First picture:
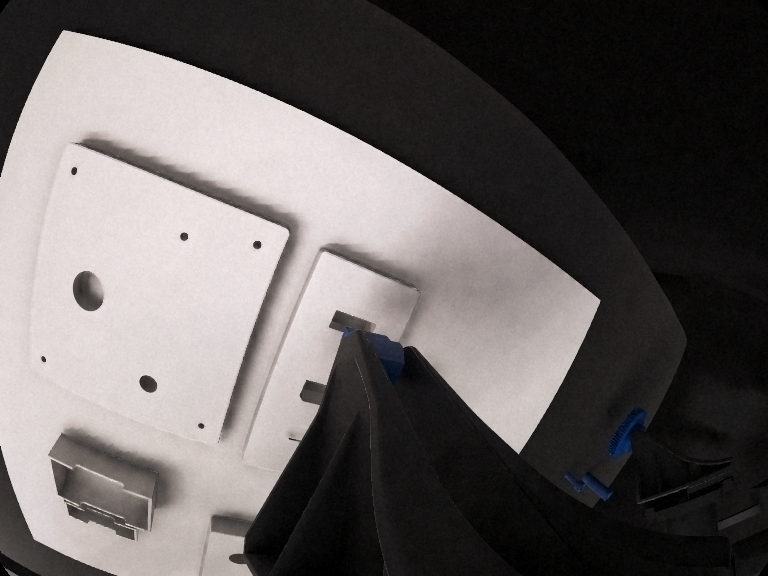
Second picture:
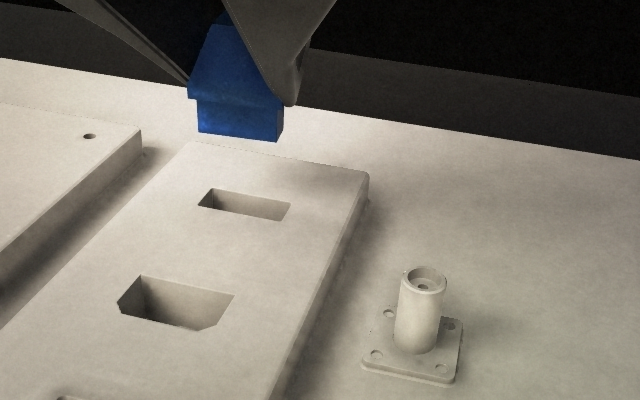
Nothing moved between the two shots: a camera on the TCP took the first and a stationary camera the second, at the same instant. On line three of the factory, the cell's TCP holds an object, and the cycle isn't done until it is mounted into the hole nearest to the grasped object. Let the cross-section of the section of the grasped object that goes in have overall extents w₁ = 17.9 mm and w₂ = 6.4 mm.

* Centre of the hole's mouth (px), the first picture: [353, 325]
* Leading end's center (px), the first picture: [363, 338]
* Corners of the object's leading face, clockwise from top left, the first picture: [345, 326], [386, 335], [381, 349], [340, 341]
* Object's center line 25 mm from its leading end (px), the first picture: [385, 371]
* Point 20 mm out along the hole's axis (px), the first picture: [366, 344]
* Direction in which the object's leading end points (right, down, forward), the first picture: [-0.34, -0.29, 0.90]
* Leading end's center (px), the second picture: [241, 130]
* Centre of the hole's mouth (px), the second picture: [245, 203]
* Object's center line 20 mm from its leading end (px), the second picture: [240, 45]
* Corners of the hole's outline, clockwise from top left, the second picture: [211, 187], [292, 202], [281, 221], [196, 205]
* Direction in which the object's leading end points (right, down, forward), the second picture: [-0.05, 0.83, 0.56]
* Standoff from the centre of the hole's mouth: 18 mm
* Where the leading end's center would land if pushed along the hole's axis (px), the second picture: [242, 200]
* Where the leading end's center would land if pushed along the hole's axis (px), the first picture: [352, 322]
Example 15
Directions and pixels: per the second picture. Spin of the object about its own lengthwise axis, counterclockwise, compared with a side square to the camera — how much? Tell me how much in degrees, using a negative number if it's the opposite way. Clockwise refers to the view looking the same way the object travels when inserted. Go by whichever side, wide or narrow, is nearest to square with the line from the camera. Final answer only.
-16
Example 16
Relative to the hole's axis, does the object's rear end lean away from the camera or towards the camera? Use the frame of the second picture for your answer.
Towards
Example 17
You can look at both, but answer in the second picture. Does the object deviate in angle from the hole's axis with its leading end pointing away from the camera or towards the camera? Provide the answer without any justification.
Away
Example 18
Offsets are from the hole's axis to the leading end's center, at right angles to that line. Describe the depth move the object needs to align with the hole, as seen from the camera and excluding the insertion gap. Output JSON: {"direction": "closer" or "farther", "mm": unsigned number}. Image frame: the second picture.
{"direction": "closer", "mm": 2}
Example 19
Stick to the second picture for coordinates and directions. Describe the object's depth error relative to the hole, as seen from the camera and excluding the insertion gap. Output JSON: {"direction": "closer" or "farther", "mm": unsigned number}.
{"direction": "farther", "mm": 2}
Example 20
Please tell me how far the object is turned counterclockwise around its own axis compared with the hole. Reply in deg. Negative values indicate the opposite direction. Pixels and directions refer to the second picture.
5
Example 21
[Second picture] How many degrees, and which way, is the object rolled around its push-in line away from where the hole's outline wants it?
5° counterclockwise.
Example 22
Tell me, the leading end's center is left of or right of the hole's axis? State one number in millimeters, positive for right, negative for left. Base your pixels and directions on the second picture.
-1
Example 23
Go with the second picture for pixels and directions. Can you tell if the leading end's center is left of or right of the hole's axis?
Left
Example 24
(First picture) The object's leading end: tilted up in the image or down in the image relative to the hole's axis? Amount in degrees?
Up, 2°
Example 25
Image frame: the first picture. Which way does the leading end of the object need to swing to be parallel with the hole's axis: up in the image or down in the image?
Down
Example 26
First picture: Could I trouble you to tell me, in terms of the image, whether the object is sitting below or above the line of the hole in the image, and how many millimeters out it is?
Above, 2 mm
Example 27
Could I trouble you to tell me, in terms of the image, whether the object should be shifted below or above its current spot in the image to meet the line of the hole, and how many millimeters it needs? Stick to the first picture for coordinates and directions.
Below, 2 mm
